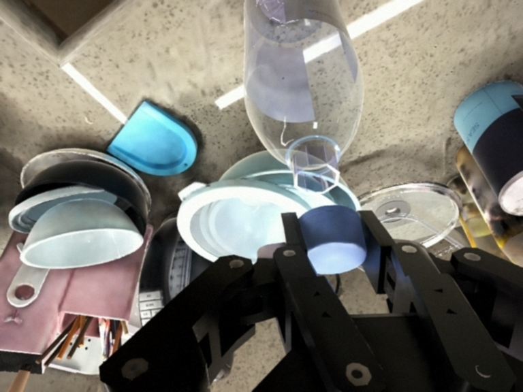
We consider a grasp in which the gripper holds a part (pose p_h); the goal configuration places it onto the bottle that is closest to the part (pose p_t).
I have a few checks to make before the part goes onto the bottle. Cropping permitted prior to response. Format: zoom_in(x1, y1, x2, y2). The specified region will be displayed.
zoom_in(230, 130, 390, 290)
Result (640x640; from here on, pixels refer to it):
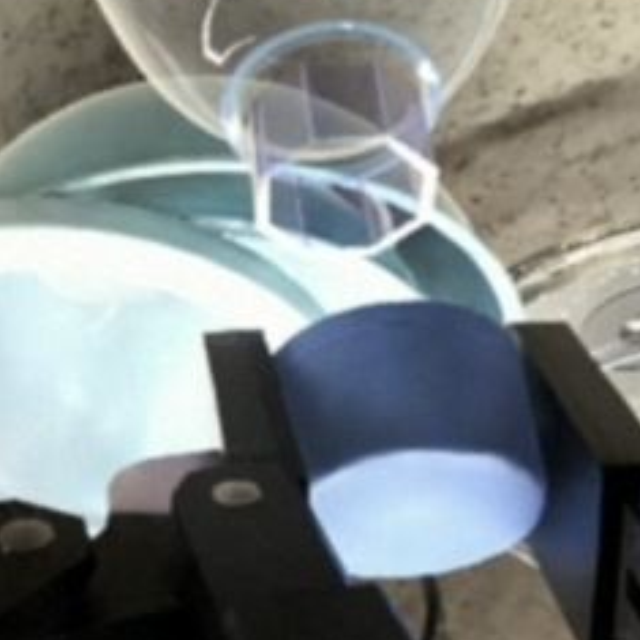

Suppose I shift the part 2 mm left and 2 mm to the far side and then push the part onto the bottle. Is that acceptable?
Yes. It's already straight, so go ahead.

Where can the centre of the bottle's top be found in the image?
[345, 199]

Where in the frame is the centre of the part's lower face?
[388, 377]

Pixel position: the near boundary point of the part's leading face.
[376, 301]

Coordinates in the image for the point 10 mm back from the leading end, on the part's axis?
[400, 451]

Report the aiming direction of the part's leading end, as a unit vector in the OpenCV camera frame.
[-0.02, -0.77, 0.63]

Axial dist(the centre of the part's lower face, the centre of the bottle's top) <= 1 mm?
no

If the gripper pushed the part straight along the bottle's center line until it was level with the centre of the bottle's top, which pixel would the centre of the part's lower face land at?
[357, 188]
